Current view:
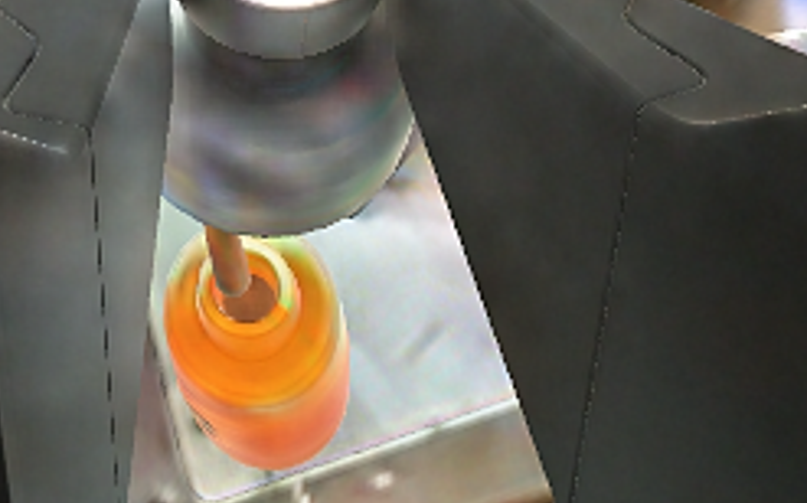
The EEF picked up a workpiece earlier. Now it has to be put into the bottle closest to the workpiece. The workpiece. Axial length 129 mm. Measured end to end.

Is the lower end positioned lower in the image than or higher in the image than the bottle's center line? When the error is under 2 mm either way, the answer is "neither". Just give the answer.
Lower
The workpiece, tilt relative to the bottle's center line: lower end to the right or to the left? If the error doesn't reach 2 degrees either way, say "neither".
Left
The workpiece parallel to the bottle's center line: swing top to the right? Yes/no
No
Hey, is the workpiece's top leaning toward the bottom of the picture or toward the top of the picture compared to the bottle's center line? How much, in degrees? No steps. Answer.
Up, 1 degree
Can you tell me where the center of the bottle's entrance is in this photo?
(245, 284)
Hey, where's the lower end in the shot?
(232, 279)
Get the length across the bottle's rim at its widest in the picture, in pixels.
72 px
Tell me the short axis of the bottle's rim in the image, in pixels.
67 px
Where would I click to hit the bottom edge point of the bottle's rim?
(246, 321)
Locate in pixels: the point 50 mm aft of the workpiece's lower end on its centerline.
(240, 185)
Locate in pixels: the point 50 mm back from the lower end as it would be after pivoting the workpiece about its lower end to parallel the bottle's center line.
(208, 189)
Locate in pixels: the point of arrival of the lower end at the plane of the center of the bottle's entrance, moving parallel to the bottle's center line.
(242, 318)
